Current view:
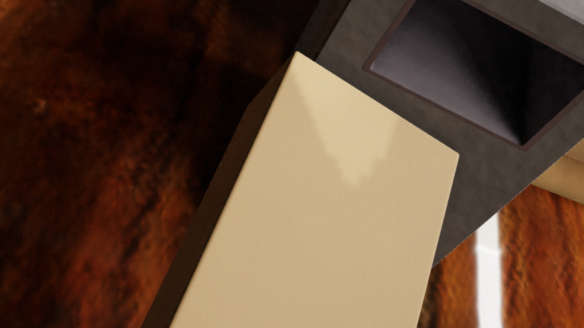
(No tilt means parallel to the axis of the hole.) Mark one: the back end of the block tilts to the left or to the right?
left
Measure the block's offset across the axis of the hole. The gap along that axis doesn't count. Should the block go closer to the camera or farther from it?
Farther
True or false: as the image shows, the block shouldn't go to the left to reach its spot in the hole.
True
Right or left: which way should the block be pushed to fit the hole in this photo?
It should be pushed to the right.
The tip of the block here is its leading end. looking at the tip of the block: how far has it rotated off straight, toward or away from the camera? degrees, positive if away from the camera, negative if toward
-8°
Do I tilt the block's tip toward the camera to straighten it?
No.
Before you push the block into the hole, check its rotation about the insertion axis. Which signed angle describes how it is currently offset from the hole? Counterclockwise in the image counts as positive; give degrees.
-7°
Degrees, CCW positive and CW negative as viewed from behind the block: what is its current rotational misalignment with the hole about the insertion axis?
-7°
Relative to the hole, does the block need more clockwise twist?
No.
